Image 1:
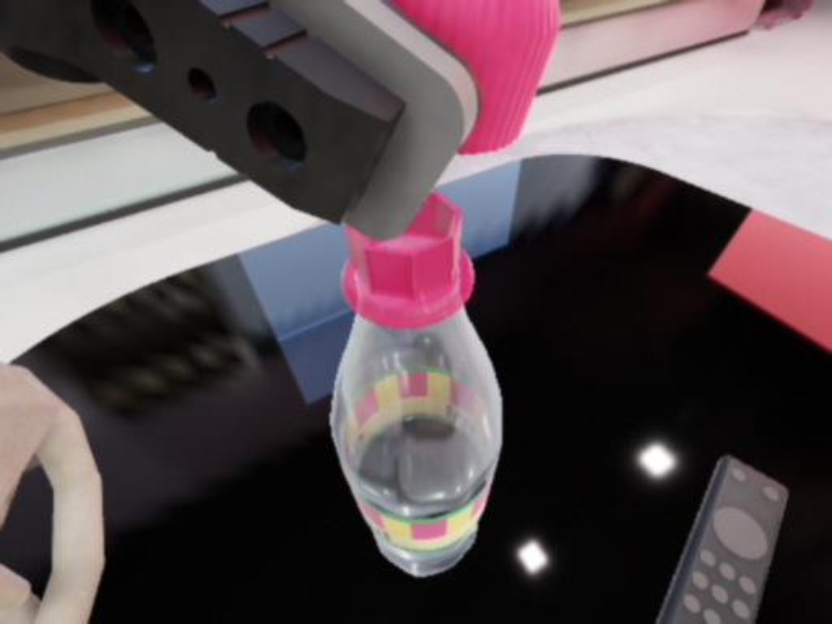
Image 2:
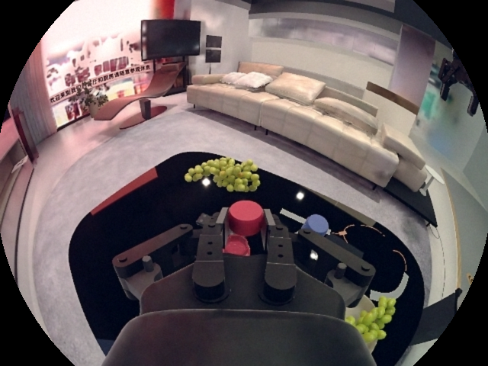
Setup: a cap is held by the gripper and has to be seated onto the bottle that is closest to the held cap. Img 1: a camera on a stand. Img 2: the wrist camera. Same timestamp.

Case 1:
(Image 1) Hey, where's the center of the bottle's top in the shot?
[403, 217]
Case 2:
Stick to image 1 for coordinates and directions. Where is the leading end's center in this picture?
[422, 101]
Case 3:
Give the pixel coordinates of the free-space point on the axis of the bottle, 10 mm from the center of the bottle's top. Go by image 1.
[400, 173]
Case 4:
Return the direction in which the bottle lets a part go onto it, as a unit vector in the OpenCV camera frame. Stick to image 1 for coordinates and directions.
[0.04, 0.67, 0.74]
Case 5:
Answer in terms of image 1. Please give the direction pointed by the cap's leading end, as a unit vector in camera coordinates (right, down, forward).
[-0.17, 0.65, 0.74]
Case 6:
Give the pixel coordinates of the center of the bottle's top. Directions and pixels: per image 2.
[236, 244]
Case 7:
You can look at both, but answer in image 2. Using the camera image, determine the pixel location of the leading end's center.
[245, 223]
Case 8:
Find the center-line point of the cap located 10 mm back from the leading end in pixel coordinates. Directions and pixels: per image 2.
[245, 215]
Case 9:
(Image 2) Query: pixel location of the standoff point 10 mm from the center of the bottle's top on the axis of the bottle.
[236, 239]
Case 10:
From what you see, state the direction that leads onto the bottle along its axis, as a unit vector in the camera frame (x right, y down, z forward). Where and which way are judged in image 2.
[-0.08, 0.75, 0.66]
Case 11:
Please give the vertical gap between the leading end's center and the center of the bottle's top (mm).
26.5
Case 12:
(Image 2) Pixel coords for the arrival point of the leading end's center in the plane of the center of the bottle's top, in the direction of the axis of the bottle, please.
[243, 238]
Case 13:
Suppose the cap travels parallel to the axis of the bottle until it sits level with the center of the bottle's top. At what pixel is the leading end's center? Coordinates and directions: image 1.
[425, 244]
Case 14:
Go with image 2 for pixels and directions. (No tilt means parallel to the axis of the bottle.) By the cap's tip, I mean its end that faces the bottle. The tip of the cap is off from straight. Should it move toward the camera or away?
away
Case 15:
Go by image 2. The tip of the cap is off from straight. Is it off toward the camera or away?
toward
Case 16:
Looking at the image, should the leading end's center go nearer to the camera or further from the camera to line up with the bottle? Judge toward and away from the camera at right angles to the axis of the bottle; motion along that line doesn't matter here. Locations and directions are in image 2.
Nearer
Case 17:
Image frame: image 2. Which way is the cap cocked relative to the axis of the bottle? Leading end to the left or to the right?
Right
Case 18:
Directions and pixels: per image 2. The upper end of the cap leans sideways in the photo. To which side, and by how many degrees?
Left, 4°
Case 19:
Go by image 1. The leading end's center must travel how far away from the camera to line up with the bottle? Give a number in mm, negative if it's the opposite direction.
9.3
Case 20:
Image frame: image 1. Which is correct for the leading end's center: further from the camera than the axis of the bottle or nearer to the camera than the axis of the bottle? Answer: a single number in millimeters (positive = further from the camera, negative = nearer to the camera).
-9.3
